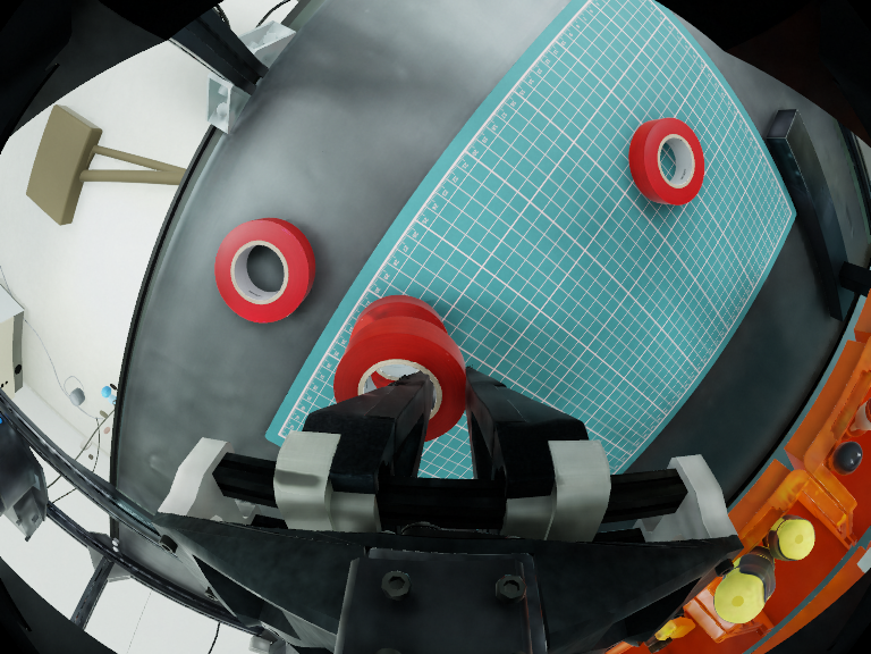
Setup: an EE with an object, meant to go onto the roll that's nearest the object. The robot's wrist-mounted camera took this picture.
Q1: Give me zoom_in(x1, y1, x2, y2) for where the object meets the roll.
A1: zoom_in(250, 210, 520, 480)
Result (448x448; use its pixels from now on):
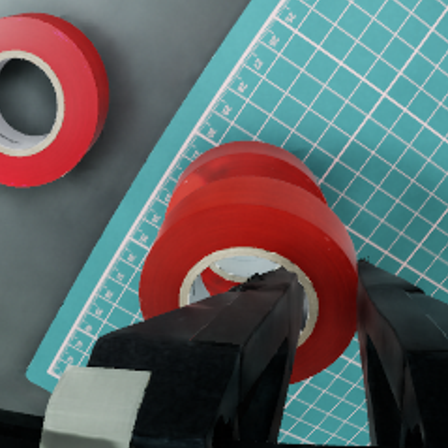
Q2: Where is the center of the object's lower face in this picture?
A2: [254, 270]
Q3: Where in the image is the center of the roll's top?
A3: [247, 237]
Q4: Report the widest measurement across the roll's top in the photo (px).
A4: 170 px
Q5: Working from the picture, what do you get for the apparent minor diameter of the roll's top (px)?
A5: 155 px
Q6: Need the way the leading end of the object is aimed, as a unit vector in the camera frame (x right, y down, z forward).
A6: [0.00, -0.42, 0.91]
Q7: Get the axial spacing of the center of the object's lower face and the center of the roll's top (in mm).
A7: 37.7 mm
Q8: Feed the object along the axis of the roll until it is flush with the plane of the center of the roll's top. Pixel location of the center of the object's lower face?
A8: [251, 220]
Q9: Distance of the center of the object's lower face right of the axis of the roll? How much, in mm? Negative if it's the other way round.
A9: 1.7
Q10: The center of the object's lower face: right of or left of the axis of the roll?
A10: Right
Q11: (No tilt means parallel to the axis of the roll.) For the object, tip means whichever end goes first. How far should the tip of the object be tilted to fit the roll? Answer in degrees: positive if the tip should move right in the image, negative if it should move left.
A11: -6°
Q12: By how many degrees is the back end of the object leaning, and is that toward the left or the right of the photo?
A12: 6°, toward the left.
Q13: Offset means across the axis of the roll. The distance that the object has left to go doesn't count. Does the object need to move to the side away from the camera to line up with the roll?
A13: Yes
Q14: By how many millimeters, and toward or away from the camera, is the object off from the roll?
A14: 6.5 mm toward the camera.
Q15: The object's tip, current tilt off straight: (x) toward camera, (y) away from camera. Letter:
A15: x
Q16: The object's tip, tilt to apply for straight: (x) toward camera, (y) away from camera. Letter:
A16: y
